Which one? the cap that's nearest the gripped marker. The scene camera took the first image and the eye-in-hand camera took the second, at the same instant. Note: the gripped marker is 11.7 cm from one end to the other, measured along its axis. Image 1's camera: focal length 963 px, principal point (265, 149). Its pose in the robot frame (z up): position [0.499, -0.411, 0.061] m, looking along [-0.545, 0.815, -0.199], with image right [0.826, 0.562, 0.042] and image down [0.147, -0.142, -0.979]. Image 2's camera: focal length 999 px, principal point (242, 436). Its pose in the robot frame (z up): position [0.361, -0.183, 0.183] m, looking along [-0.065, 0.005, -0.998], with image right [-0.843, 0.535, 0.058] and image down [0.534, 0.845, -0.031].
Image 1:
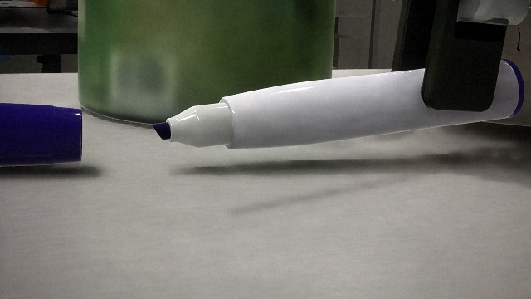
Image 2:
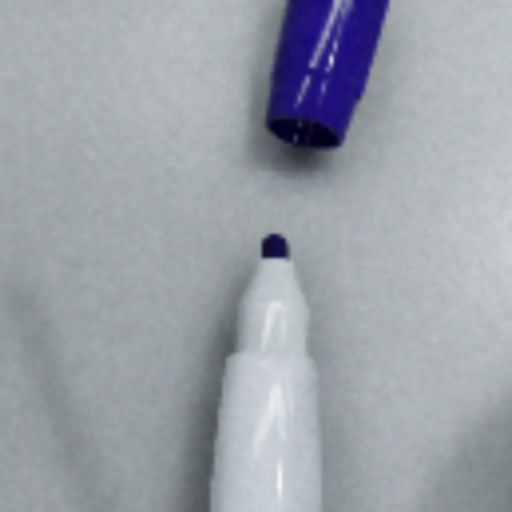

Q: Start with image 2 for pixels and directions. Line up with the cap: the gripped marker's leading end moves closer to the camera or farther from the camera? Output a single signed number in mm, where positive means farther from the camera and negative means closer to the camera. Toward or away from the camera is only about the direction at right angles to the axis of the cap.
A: +2.0
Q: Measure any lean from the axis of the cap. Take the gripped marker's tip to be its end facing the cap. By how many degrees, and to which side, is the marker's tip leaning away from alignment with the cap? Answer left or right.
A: 12 degrees, left
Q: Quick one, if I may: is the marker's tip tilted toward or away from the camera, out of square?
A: Away
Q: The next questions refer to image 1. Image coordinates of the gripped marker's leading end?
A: (152, 129)
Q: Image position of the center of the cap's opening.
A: (81, 135)
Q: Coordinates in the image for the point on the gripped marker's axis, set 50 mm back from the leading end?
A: (316, 109)
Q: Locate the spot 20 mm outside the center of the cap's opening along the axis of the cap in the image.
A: (154, 136)
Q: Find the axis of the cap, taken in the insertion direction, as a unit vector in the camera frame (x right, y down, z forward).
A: [-0.99, -0.01, -0.16]
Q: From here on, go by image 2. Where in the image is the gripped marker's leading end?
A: (274, 235)
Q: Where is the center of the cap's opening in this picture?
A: (303, 133)
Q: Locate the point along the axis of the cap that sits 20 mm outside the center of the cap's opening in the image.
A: (276, 242)
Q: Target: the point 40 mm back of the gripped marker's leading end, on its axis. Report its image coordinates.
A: (266, 465)
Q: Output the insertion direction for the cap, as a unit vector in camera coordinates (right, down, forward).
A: [0.25, -0.97, 0.05]
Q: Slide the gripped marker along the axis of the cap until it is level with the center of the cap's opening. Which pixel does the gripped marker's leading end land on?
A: (301, 128)
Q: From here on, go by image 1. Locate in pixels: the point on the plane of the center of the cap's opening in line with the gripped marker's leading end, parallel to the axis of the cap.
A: (81, 128)
